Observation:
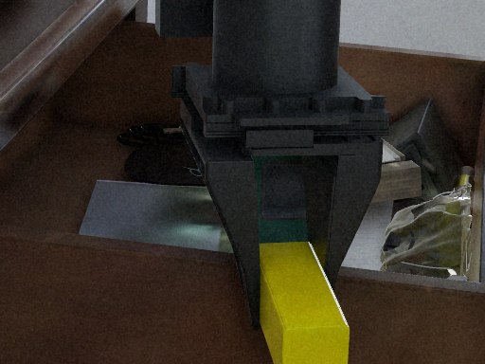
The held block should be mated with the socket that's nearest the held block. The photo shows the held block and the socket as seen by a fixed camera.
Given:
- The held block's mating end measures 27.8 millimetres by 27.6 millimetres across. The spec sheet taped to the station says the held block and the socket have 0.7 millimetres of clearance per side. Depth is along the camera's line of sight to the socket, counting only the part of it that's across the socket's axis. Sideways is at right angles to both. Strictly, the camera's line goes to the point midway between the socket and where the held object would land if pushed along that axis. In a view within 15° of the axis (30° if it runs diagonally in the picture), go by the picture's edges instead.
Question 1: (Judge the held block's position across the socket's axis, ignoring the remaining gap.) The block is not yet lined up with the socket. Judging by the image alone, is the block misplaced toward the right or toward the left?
Toward the left
